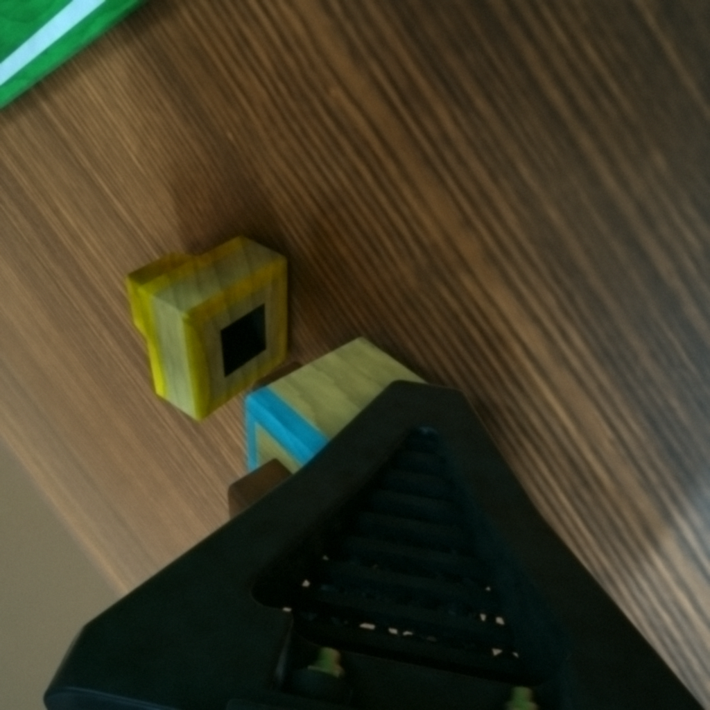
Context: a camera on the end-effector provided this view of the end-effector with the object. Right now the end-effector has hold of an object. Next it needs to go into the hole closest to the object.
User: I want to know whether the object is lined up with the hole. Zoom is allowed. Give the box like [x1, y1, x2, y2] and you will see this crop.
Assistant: [130, 280, 370, 520]
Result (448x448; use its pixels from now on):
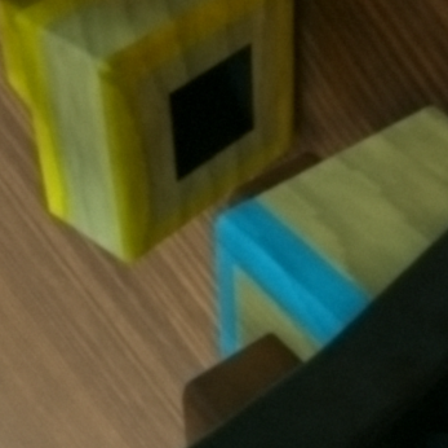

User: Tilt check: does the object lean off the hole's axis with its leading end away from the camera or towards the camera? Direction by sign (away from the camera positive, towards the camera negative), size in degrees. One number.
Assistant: 7

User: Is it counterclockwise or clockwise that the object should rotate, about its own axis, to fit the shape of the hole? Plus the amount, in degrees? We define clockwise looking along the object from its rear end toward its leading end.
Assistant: counterclockwise, 1 degree

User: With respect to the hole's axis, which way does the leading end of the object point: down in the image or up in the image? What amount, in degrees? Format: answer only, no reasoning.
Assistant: up, 8 degrees

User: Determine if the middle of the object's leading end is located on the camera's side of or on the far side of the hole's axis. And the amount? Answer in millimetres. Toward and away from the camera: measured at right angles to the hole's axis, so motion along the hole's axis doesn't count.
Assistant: far side, 4.9 mm

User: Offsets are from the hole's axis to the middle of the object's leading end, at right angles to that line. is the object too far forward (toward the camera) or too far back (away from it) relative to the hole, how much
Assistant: too far back, 4.9 mm

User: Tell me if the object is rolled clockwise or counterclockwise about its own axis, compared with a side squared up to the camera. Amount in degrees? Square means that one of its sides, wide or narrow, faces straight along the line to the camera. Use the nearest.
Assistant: clockwise, 33 degrees
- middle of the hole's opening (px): [214, 112]
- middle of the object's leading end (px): [266, 203]
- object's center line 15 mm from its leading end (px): [345, 271]
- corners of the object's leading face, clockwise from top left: [219, 185], [309, 139], [308, 219], [223, 266]
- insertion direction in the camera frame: [-0.80, -0.43, 0.43]
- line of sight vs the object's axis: 54 degrees
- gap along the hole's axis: 10.3 mm
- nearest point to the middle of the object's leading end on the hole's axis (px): [276, 148]
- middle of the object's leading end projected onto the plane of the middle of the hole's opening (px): [206, 167]
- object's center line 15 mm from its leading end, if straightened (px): [360, 260]
